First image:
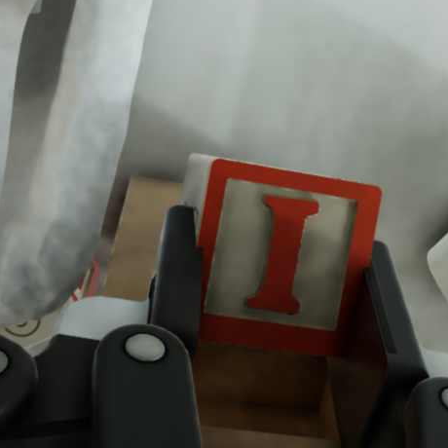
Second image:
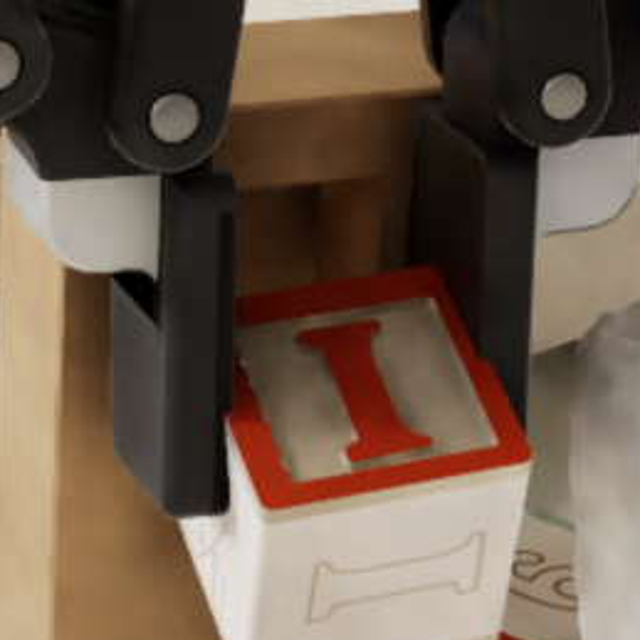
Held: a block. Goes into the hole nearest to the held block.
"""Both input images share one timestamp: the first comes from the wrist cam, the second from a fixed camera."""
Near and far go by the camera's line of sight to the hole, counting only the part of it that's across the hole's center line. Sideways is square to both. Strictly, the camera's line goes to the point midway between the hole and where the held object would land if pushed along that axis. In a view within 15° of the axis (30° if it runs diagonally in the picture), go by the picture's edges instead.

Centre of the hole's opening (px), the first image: (268, 376)
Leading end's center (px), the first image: (249, 326)
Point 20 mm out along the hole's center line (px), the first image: (289, 278)
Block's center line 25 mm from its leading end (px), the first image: (273, 191)
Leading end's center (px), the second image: (303, 381)
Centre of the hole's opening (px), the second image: (249, 315)
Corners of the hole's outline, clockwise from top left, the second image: (125, 200), (384, 175), (364, 422), (114, 455)
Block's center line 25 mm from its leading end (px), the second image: (374, 550)
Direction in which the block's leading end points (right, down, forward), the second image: [-0.34, -0.71, 0.61]
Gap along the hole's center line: 6.6 mm
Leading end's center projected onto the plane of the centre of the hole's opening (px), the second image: (282, 354)
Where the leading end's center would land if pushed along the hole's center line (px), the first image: (243, 357)

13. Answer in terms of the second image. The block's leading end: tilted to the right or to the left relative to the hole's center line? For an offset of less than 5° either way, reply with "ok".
Right

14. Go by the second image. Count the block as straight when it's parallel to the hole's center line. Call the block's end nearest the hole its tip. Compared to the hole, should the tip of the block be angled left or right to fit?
Left.

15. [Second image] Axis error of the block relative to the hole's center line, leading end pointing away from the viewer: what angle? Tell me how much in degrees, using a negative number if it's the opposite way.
-14

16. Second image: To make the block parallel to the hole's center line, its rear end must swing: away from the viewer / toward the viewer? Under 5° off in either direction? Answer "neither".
Toward

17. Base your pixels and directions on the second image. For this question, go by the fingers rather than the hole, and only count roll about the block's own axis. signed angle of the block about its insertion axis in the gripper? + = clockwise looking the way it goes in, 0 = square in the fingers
-5°

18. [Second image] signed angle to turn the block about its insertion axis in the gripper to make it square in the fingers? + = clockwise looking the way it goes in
+5°

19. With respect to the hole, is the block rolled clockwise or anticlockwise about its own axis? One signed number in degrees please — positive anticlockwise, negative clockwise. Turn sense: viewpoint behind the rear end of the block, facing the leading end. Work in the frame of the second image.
6

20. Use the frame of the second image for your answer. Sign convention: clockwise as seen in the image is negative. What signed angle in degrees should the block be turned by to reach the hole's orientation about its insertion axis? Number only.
-6

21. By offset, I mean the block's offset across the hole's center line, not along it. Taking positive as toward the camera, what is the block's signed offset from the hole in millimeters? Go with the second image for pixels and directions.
-6.8 mm

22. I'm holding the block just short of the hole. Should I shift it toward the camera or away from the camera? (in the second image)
I should shift it toward the camera.

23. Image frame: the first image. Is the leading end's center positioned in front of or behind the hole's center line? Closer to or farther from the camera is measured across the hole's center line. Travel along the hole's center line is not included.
Behind

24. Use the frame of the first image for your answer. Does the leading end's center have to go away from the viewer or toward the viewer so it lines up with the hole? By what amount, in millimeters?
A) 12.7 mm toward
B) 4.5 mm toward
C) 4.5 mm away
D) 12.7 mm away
B

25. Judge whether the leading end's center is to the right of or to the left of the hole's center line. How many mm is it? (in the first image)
Left, 5.1 mm

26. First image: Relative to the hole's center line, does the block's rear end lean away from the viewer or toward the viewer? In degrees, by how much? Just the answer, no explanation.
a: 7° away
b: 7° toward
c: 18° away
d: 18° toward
c

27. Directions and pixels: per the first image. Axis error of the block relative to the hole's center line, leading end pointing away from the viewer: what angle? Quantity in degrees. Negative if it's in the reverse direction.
-18
